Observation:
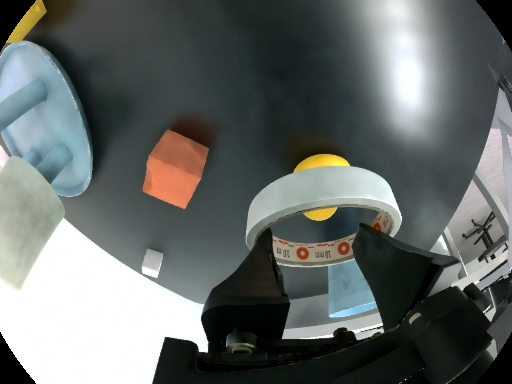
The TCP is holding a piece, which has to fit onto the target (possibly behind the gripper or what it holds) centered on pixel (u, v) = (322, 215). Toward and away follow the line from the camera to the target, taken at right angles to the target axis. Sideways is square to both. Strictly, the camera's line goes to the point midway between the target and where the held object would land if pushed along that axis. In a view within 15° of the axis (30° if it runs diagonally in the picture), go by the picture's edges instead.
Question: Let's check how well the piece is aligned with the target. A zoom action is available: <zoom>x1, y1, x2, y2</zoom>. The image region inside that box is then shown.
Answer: <zoom>140, 90, 390, 340</zoom>
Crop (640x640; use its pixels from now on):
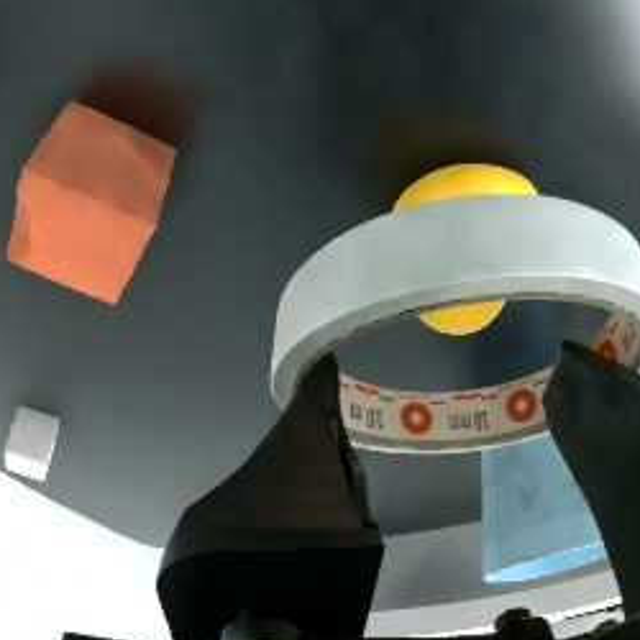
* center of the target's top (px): [466, 321]
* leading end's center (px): [465, 326]
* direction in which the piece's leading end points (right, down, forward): [0.06, -0.78, 0.62]
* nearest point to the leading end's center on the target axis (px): [470, 340]
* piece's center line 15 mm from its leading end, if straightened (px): [478, 380]
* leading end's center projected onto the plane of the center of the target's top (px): [461, 307]
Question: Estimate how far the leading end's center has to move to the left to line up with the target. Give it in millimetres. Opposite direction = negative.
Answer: -0.5
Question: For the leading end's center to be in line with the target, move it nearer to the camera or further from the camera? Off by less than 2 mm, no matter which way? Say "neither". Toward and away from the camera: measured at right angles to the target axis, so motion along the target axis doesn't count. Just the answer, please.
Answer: further
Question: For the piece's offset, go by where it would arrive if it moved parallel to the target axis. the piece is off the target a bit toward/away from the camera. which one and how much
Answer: toward, 6.4 mm
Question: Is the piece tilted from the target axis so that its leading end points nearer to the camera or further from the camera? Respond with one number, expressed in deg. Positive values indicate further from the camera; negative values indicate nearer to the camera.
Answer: -4.8
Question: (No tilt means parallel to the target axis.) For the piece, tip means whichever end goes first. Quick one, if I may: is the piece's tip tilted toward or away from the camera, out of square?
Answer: Toward
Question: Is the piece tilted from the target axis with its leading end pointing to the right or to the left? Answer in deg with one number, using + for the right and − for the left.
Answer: +5.0
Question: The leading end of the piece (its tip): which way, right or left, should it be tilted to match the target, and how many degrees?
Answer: Left, 5.0°
